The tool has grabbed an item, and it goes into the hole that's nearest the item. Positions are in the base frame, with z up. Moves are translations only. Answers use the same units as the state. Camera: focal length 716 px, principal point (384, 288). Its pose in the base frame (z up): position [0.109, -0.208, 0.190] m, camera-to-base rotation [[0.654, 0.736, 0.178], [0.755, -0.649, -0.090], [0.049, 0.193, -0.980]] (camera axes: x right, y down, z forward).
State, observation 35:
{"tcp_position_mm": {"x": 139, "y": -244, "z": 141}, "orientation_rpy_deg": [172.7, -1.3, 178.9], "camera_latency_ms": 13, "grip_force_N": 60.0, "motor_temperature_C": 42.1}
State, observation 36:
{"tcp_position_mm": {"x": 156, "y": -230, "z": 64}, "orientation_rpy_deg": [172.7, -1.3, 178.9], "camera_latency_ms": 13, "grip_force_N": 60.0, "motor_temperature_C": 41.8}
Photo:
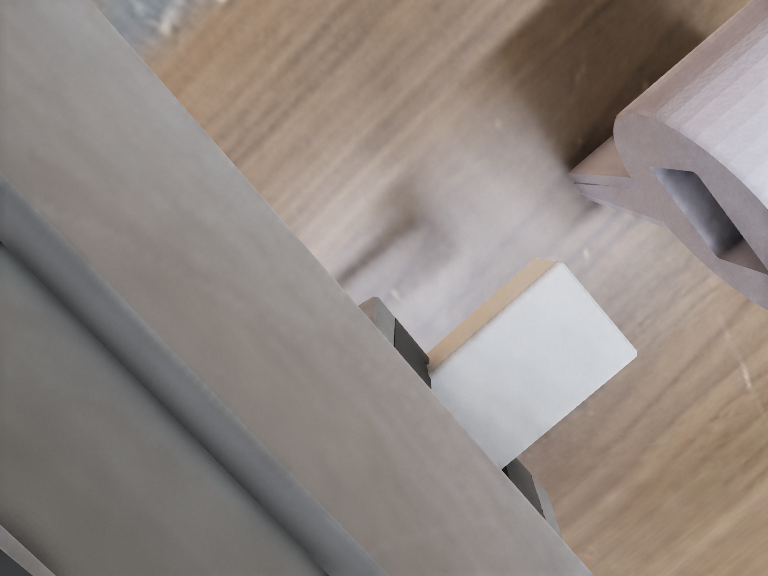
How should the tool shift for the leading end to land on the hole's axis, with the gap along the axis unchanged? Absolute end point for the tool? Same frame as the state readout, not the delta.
{"x": 159, "y": -230, "z": 63}
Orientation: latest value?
[172.7, -1.3, 178.9]
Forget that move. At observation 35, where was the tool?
{"x": 139, "y": -244, "z": 141}
